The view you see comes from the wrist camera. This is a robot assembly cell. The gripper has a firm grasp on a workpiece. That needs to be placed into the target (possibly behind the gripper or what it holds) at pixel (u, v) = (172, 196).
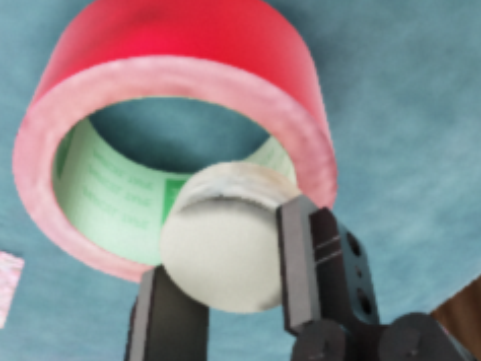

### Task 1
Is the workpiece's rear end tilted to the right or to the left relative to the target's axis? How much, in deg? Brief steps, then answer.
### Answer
Leading end at (243, 221)
10 mm back along its center line: (237, 241)
If it were straight, that would be at (244, 248)
The difference has a component of 7.6 px to the left
At about 3.64 px/mm, that's 7.6 / 3.64 = 2.1 mm
Its rear end leans asin(2.1 / 10) = 12° that way, so its leading end points to the right
Answer: Left, 12°

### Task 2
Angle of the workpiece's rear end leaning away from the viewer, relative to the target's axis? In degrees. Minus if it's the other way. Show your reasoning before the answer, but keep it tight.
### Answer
If it were straight, the workpiece would be seen about 49° from end-on
It's seen about 37° from end-on
Its rear end leans 49 - 37 = 12° toward the viewer, so its leading end points away from the viewer
Answer: -12

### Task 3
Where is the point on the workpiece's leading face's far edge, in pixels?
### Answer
(237, 272)

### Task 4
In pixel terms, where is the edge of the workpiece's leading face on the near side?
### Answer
(251, 161)

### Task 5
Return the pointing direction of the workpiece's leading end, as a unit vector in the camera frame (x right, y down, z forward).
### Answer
[0.17, -0.37, 0.91]

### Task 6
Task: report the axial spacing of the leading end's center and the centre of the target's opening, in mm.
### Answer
10.1 mm

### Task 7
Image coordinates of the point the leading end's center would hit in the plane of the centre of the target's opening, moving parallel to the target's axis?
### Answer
(243, 195)

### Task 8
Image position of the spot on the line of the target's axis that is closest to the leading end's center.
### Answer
(170, 221)
